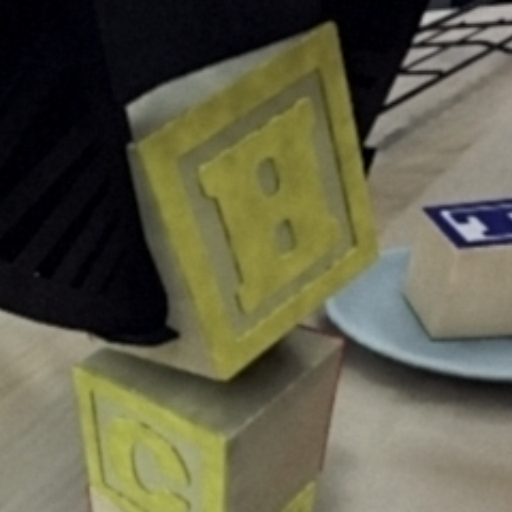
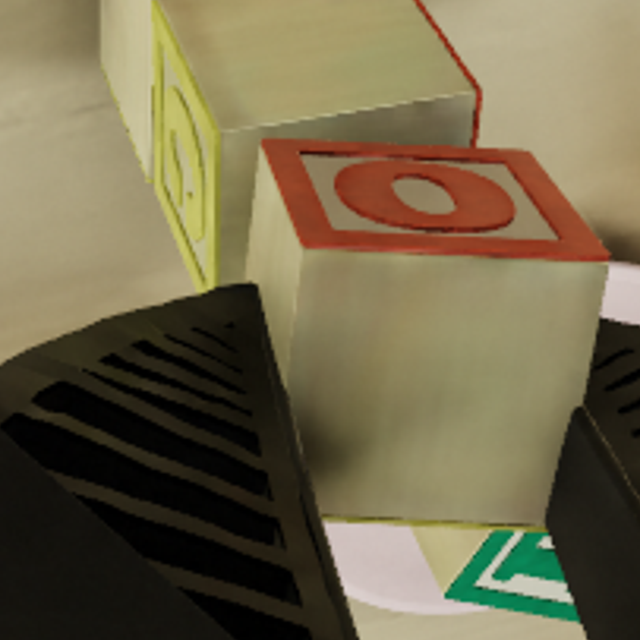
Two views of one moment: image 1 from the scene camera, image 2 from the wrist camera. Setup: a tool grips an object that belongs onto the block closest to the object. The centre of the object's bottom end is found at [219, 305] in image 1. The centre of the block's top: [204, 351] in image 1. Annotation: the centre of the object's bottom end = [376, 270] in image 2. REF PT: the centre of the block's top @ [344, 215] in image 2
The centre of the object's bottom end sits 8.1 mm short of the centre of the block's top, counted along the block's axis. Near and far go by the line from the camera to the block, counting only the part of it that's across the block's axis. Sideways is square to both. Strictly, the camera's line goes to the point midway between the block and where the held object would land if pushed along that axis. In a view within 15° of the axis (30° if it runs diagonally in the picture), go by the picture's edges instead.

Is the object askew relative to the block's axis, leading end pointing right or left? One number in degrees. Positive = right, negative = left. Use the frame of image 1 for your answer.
18
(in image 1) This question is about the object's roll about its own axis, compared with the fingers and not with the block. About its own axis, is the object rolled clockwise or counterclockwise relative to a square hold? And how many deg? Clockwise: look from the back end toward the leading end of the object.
0°
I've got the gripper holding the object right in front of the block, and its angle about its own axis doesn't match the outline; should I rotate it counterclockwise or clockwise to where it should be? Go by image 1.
Rotate it 8° counterclockwise.
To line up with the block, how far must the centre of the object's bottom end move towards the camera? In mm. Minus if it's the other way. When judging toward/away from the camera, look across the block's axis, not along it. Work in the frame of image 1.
0
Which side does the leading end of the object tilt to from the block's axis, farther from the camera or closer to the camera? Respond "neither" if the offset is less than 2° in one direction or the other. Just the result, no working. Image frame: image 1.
Closer
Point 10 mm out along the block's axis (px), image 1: [205, 294]
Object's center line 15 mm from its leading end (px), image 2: [404, 329]
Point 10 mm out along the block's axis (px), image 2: [374, 270]
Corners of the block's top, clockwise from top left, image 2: [218, 134], [483, 91], [460, 290], [216, 331]
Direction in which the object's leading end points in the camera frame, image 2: [0.03, -0.38, 0.92]
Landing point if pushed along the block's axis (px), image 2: [352, 226]
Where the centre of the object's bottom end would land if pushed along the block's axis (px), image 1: [218, 351]
